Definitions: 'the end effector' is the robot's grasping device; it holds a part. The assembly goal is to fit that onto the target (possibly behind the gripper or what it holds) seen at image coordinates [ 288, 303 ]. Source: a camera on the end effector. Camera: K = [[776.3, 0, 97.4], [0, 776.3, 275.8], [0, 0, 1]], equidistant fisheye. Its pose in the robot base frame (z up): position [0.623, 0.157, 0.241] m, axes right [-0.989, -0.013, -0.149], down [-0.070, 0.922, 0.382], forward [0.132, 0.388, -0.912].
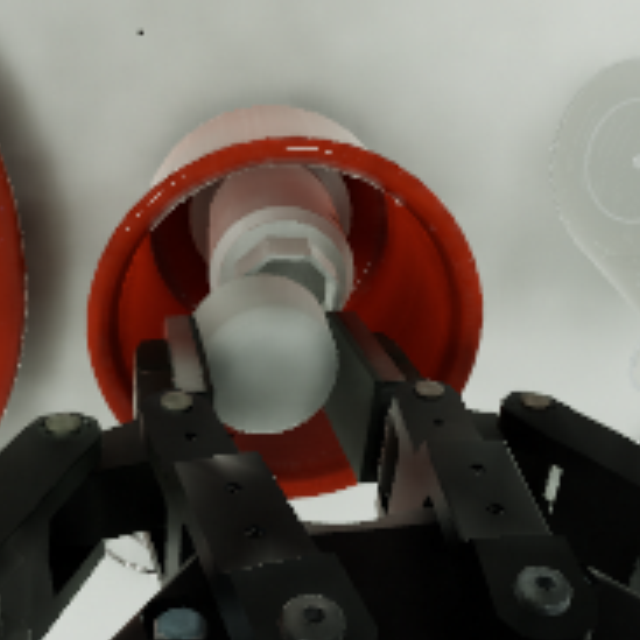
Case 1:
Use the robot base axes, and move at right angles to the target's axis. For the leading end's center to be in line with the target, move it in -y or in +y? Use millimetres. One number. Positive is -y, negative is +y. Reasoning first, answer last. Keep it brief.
Move right ≈ 8.1 mm, along [-0.98, -0.22, 0.00]
Move away from the camera ≈ -1.7 mm, along [-0.22, 0.98, 0.00]
y: 8.1 × -0.22 + -1.7 × 0.98 = -3.4 mm
Final answer: 3.4
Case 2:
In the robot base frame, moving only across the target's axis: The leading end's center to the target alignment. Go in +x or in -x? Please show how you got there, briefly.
Move right ≈ 8.1 mm, along [-0.98, -0.22, 0.00]
Move away from the camera ≈ -1.7 mm, along [-0.22, 0.98, 0.00]
x: 8.1 × -0.98 + -1.7 × -0.22 = -7.6 mm
Final answer: -x
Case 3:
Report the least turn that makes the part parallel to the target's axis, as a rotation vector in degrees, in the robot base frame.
[-1, 8, 0]
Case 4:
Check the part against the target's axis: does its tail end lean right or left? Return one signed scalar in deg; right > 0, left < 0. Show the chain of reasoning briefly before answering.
Leading end at x=257, y=342
10 mm back along its center line: x=265, y=363
If it were straight, that would be at x=258, y=364
The difference has a component of 6.6 px right
At about 4.79 px/mm, that's 6.6 / 4.79 = 1.4 mm
Its tail end leans asin(1.4 / 10) = 8° that way, so its leading end points left
Final answer: 8
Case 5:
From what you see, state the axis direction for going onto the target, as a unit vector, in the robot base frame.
[0.00, 0.00, -1.00]
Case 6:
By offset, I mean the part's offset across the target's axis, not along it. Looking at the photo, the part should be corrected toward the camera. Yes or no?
Yes
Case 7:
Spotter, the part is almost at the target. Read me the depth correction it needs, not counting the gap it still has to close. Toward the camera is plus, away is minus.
+1.7 mm
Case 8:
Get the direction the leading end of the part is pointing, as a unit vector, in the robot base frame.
[0.14, 0.02, -0.99]
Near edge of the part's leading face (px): x=247, y=275
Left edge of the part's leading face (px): x=185, y=356
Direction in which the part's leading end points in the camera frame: [0.01, -0.37, 0.93]
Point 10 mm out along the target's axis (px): x=291, y=322
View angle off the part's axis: 29°
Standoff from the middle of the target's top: 14.1 mm
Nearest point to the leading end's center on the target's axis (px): x=292, y=330
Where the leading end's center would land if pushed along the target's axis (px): x=255, y=315
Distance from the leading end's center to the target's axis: 8.3 mm
